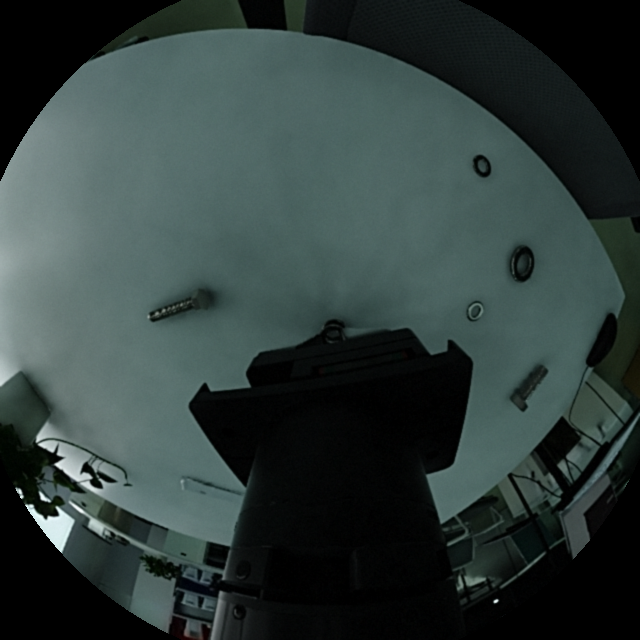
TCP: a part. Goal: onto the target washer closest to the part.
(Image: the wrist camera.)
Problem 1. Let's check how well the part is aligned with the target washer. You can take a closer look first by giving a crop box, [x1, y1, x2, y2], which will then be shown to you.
[290, 290, 390, 390]
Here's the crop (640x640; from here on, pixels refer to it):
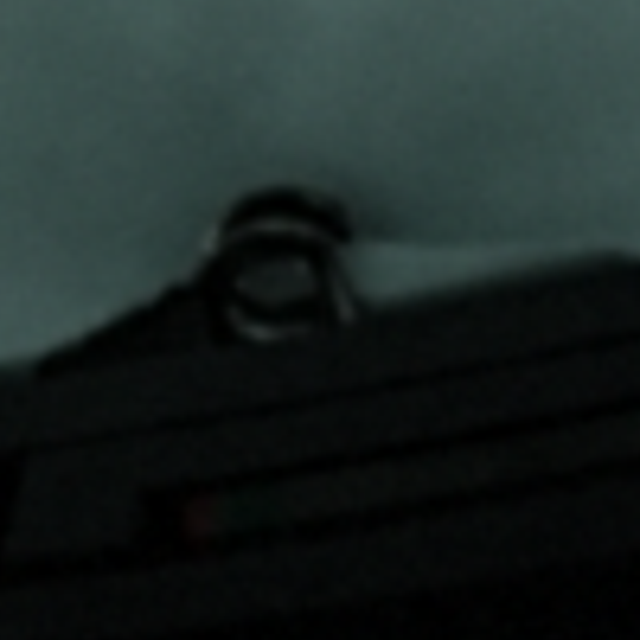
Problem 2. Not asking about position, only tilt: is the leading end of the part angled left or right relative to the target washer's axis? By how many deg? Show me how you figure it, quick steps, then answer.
Leading end at (274, 297)
10 mm back along its center line: (277, 341)
If it were straight, that would be at (283, 341)
The difference has a component of 5.1 px left
At about 9.28 px/mm, that's 5.1 / 9.28 = 0.5 mm
Its rear end leans asin(0.5 / 10) = 3° that way, so its leading end points right
Answer: 3° right
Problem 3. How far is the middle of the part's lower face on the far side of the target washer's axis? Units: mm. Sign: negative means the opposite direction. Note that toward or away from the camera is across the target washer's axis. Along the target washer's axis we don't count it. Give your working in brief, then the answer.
Leading end at (274, 297), target washer at (283, 263)
Gap along the axis ≈ 14.3 mm
Pushed straight on, it lands at (264, 241)
Its miss has a component of 25.4 px closer to the camera
Scale that way ≈ 7.26 px/mm
Offset = 25.4 / 7.26 = 3.5 mm
Answer: -3.5
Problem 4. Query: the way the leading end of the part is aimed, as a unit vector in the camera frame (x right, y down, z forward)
[0.02, -0.41, 0.91]
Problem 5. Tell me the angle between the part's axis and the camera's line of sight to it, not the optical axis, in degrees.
28
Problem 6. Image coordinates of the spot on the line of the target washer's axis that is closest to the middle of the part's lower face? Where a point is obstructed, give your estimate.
(295, 320)
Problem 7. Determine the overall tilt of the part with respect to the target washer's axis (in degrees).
3
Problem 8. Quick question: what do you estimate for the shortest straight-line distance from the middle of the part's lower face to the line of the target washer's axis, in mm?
3.9
